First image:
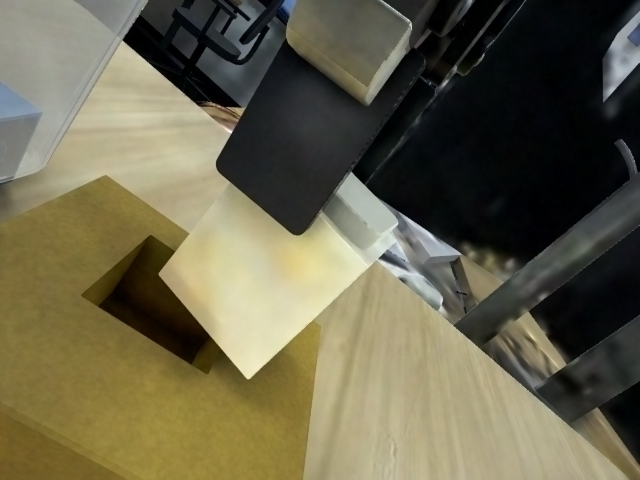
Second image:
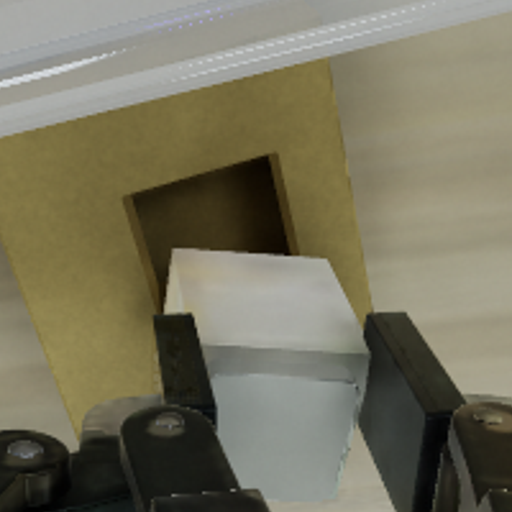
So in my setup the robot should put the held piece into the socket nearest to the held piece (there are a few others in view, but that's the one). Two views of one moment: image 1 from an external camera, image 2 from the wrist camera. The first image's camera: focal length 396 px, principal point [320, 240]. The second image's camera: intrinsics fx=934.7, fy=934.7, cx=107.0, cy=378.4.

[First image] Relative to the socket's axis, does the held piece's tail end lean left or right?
Right
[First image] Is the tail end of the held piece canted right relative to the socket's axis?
Yes
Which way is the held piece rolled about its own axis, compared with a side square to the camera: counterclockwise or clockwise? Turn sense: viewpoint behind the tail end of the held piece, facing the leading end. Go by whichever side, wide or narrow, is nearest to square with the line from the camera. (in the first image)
Clockwise
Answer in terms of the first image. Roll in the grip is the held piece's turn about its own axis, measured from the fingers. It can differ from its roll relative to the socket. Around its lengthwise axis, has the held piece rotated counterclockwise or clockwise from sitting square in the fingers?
Clockwise
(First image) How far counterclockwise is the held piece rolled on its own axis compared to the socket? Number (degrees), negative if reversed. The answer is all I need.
-22
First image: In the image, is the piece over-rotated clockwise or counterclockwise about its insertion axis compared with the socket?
clockwise
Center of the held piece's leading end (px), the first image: [238, 304]
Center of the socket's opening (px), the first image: [176, 296]
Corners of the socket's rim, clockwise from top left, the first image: [80, 295], [150, 234], [243, 298], [207, 375]
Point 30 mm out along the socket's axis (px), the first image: [238, 214]
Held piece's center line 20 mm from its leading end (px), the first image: [286, 254]
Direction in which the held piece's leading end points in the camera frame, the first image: [-0.65, 0.68, 0.35]
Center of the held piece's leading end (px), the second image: [237, 321]
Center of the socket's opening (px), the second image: [217, 246]
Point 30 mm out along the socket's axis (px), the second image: [232, 309]
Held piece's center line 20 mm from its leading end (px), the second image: [251, 371]
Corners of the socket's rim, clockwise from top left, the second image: [120, 196], [277, 151], [308, 293], [162, 331]
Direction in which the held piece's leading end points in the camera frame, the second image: [-0.02, -0.53, 0.84]
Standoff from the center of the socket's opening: 8.8 mm
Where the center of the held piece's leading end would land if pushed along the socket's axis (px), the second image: [233, 303]
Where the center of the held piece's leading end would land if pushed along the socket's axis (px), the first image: [220, 325]
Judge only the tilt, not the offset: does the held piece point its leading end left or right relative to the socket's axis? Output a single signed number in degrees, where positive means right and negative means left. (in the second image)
-1
